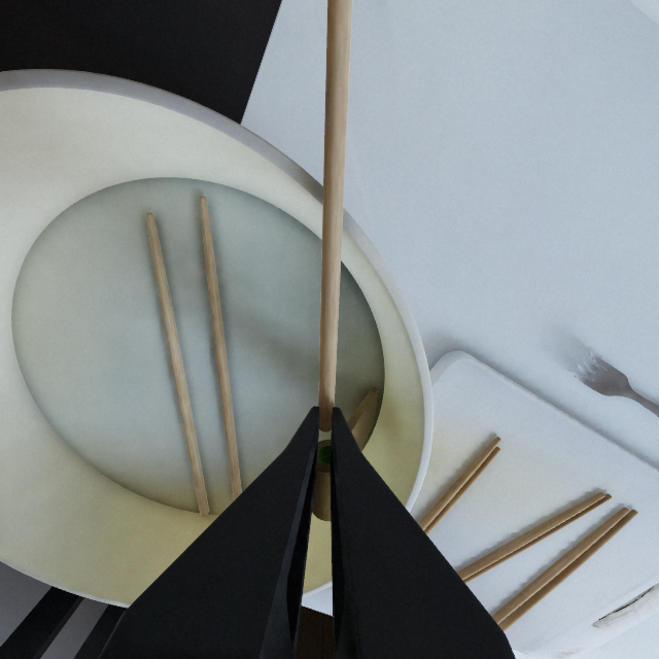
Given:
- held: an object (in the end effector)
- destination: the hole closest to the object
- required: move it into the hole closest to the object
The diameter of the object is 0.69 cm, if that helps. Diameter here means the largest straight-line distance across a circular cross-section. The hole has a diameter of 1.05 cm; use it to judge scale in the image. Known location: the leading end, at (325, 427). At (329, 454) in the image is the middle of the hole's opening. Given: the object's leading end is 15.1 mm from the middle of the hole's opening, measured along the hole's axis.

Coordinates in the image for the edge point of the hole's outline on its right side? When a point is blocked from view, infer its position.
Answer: (340, 454)
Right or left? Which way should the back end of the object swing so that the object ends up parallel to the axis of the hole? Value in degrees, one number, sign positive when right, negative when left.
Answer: 0
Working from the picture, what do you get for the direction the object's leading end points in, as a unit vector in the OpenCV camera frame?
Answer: [-0.03, 0.95, 0.30]
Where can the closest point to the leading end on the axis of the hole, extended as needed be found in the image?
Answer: (330, 427)
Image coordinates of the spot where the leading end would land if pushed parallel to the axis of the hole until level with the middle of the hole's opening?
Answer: (324, 454)
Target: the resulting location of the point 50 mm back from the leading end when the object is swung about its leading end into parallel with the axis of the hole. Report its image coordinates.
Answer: (328, 320)
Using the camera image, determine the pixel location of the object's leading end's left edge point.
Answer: (317, 427)
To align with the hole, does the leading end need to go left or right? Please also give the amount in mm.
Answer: Right, 2 mm
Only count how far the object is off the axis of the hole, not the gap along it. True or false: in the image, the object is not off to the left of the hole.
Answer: False
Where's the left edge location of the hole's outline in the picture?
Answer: (318, 453)
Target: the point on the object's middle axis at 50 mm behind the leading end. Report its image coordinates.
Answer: (329, 320)
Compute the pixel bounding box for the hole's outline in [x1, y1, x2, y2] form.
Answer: [318, 445, 340, 463]
